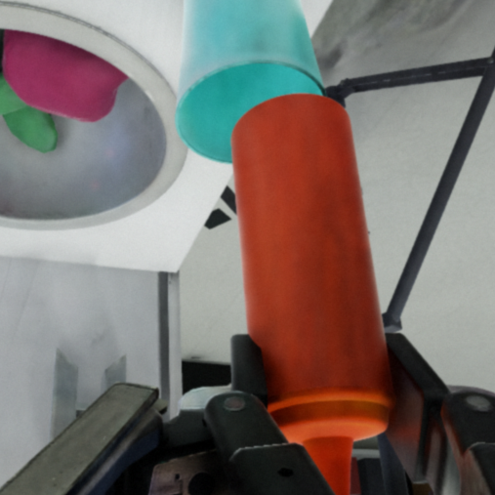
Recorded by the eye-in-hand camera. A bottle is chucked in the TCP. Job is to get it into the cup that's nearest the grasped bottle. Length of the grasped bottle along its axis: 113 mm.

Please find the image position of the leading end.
(289, 132)
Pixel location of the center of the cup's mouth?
(250, 118)
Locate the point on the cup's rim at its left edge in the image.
(179, 129)
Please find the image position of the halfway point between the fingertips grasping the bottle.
(313, 365)
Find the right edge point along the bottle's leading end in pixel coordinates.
(350, 123)
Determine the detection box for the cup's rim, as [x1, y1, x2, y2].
[178, 64, 324, 163]
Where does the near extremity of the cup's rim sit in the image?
(243, 64)
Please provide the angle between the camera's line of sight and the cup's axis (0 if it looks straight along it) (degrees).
50°
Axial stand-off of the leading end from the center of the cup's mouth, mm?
10.8 mm
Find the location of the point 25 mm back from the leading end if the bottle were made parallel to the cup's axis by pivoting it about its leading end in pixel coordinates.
(297, 202)
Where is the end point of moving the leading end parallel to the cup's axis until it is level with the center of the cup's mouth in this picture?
(286, 104)
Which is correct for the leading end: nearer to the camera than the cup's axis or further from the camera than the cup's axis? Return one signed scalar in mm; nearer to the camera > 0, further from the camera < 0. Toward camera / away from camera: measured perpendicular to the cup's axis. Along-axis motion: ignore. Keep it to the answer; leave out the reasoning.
4.0
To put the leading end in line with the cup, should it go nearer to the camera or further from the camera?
further
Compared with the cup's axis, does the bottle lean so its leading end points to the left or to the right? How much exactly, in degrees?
0°
